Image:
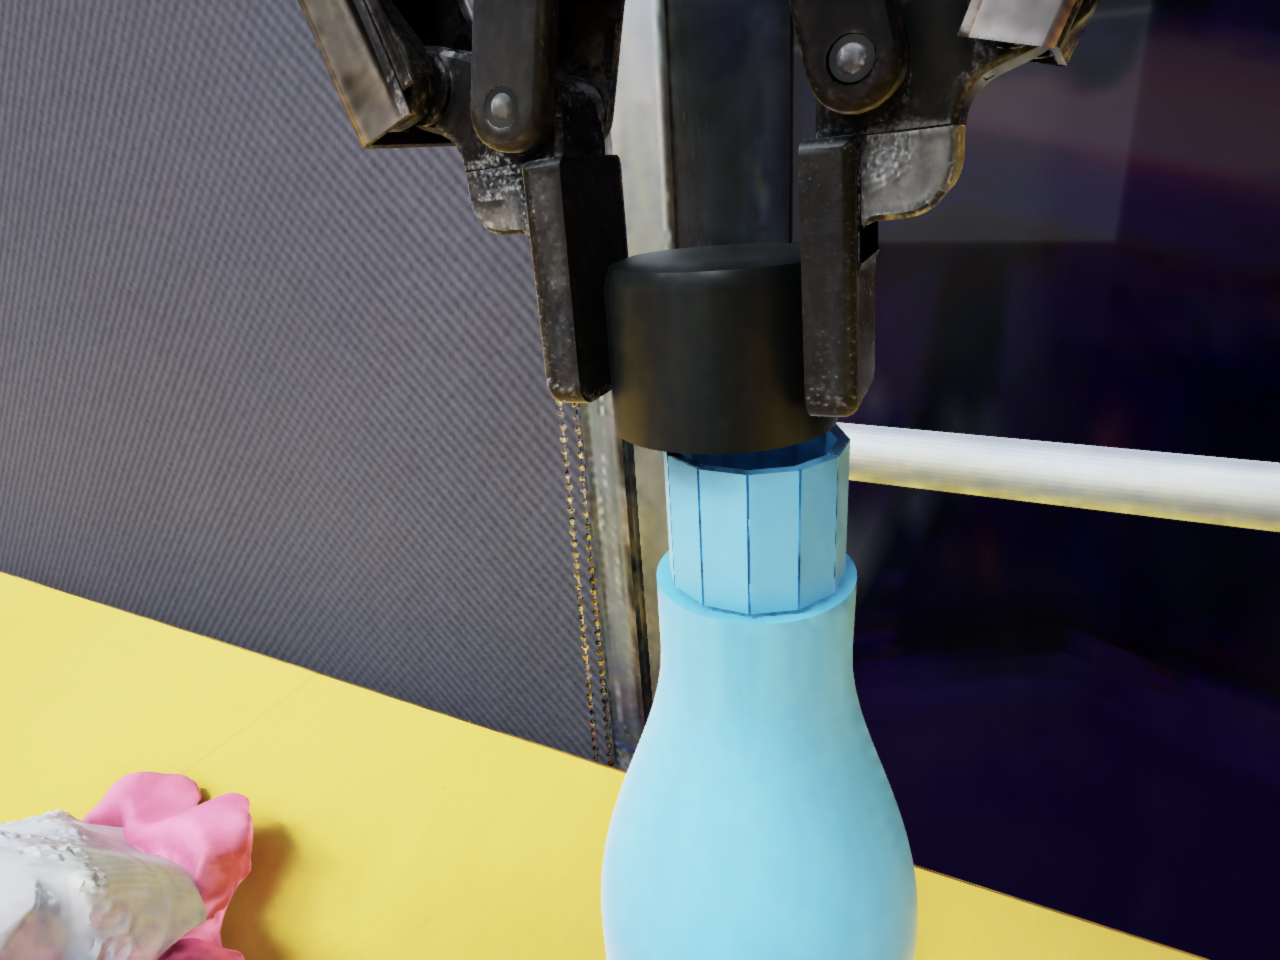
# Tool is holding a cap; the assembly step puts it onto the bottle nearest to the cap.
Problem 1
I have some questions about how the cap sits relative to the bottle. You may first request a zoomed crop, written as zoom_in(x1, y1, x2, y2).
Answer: zoom_in(500, 130, 960, 590)
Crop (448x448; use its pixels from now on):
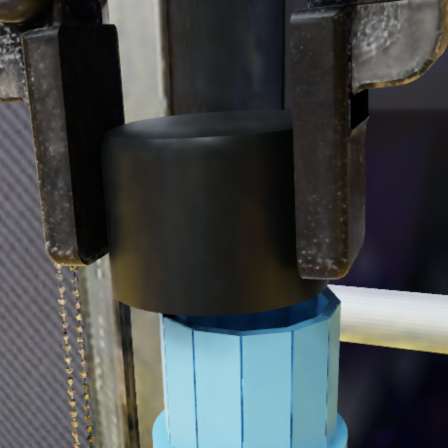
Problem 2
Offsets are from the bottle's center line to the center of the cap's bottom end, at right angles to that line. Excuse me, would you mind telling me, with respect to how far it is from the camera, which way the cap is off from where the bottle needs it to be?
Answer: Too near the camera
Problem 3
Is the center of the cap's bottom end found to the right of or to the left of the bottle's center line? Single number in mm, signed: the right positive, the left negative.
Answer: -5
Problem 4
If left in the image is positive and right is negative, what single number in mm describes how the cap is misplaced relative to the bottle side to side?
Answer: +5 mm
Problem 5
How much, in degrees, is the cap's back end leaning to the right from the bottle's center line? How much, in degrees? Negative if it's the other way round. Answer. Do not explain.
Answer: -1
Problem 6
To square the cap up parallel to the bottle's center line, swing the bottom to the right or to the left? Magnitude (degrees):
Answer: Left, 1 degree
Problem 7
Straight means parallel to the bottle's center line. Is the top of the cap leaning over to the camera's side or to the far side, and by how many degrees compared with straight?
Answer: To the far side, 3 degrees.
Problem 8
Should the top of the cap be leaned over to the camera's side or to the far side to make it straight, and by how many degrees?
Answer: To the camera's side, 3 degrees.
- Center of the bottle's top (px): (247, 300)
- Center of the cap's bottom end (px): (218, 283)
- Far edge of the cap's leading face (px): (220, 257)
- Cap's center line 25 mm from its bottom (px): (212, 137)
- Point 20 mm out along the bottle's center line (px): (246, 188)
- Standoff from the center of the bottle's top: 4 mm
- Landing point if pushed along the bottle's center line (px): (219, 302)
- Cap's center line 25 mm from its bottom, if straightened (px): (214, 138)
